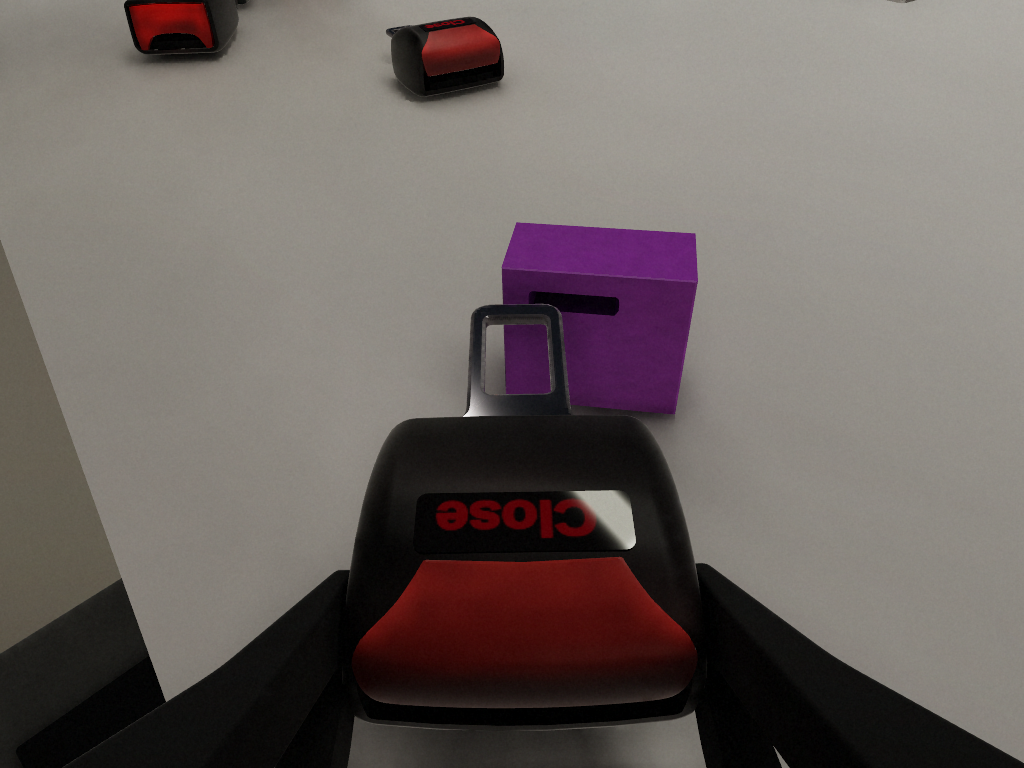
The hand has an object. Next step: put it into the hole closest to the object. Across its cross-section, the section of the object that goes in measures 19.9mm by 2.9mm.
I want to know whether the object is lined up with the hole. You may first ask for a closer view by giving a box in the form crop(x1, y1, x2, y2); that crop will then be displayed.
crop(220, 100, 730, 610)
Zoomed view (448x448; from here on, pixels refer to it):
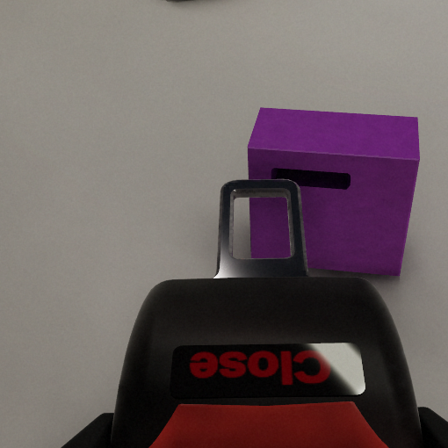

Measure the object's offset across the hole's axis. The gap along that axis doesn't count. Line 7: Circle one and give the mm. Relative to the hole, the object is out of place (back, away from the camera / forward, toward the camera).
Forward, toward the camera, 8.1 mm

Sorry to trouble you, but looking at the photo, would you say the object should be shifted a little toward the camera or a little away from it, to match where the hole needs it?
away
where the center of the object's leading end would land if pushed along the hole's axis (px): (270, 144)
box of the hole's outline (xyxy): [270, 167, 351, 189]
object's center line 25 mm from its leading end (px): (261, 252)
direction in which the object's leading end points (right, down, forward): [-0.01, -0.70, 0.71]
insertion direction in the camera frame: [0.16, -0.64, 0.75]

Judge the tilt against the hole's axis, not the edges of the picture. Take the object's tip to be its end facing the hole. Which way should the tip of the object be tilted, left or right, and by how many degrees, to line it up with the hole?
Right, 10 degrees

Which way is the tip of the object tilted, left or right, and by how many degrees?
Left, 10 degrees
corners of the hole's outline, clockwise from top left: (270, 167), (351, 173), (349, 189), (271, 183)
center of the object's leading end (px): (260, 182)

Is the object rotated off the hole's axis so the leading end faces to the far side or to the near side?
near side

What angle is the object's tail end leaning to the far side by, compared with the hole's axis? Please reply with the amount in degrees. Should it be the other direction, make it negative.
2
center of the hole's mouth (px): (310, 178)
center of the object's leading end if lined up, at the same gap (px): (303, 218)
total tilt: 11°
